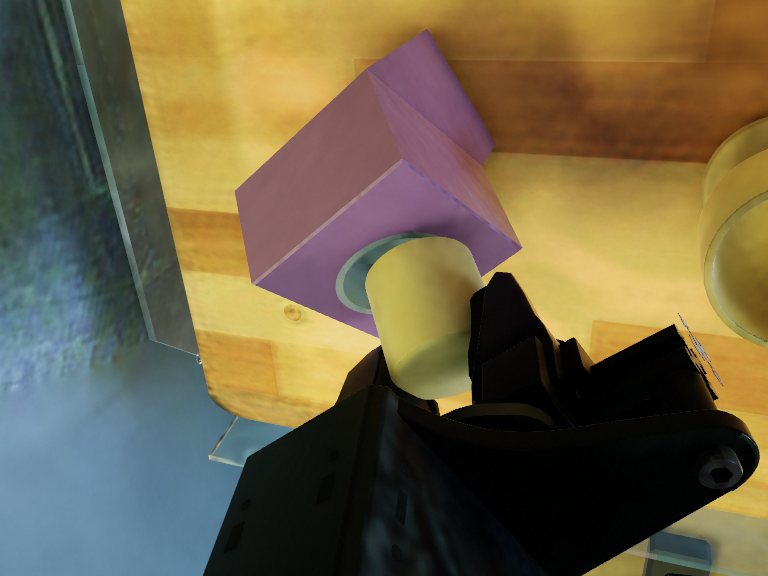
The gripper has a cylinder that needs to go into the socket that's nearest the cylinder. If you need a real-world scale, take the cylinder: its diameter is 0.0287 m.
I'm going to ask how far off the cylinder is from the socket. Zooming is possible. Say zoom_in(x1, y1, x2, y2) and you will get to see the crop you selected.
zoom_in(270, 240, 530, 500)
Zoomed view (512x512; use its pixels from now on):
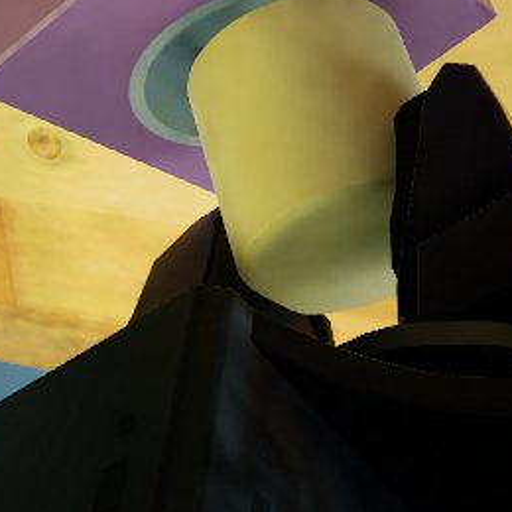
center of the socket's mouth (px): (251, 71)
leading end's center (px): (294, 68)
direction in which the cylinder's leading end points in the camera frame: [-0.23, -0.77, 0.60]
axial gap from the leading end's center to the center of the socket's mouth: 5.0 mm
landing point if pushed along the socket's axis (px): (283, 40)
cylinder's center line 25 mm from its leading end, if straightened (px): (353, 227)
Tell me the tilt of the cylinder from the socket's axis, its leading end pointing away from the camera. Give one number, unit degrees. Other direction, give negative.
1.3
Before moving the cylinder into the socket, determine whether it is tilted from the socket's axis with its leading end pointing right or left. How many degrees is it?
right, 1.0°
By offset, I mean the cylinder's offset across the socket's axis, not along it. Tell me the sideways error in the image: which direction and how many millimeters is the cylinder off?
Right, 5.5 mm
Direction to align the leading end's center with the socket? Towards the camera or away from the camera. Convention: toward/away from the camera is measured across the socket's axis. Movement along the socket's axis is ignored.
away
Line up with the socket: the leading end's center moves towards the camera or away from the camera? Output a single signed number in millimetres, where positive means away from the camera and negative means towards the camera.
4.1
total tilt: 1.6°
